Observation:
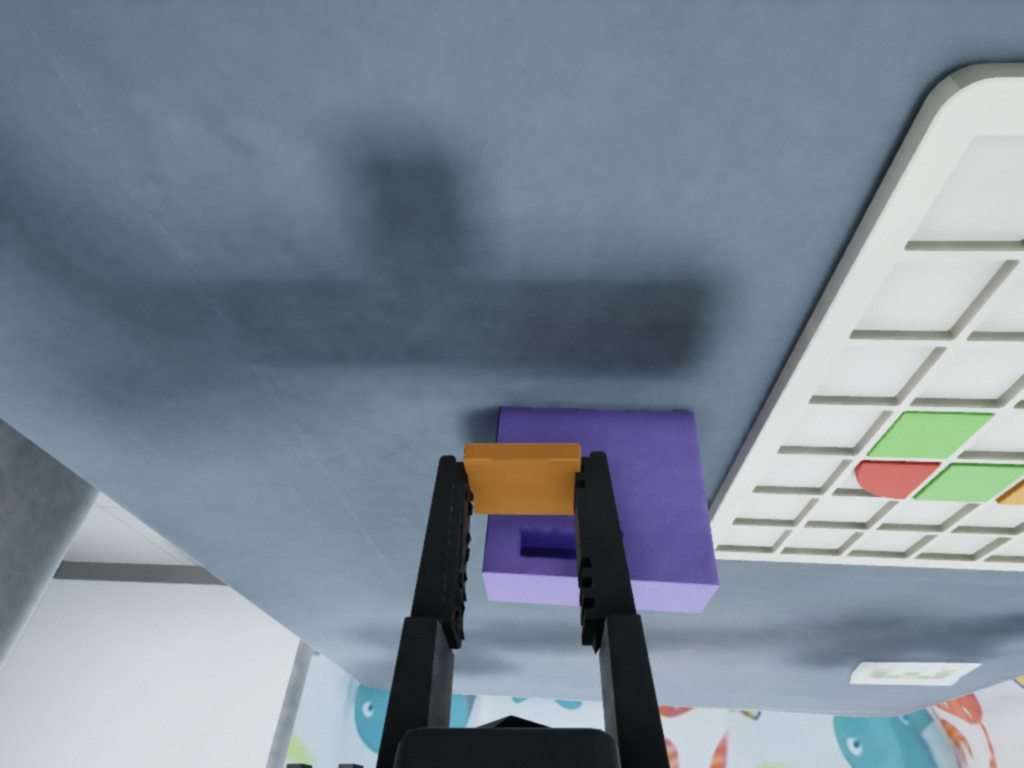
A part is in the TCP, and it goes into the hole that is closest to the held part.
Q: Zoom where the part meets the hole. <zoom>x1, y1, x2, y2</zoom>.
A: <zoom>300, 320, 620, 640</zoom>
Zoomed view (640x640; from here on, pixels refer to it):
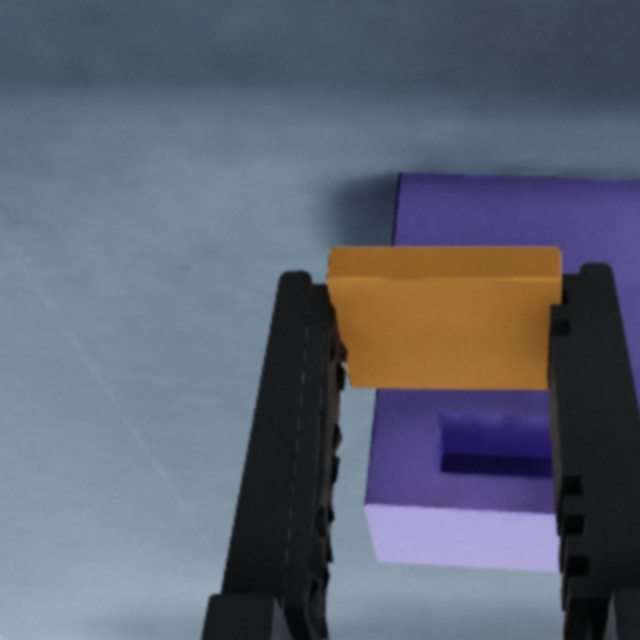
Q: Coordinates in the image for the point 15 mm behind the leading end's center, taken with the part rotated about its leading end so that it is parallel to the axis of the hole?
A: x=449, y=318
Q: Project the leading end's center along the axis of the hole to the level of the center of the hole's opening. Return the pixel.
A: x=457, y=453
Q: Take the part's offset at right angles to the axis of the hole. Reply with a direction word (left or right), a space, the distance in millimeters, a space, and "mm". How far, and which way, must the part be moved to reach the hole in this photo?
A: right 12.3 mm
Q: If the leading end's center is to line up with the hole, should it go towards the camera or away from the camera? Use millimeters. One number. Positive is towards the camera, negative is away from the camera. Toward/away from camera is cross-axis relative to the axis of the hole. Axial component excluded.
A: -1.5
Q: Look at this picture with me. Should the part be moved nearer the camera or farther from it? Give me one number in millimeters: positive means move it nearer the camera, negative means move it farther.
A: -1.5 mm
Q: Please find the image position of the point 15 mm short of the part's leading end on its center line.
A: x=447, y=314
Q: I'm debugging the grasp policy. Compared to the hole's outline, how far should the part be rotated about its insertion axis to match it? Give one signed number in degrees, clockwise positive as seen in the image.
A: 2.1°
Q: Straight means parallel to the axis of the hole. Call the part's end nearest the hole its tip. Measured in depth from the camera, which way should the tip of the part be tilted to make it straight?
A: Away from the camera
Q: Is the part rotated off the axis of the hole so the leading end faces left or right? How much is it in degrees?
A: 0.7° right
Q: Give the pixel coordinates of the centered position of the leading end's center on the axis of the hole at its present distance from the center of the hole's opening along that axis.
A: x=548, y=366
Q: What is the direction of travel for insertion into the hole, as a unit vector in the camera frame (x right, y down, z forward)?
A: [0.05, 0.61, 0.79]
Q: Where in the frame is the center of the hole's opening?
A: x=541, y=446
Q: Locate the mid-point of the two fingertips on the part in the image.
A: x=447, y=310
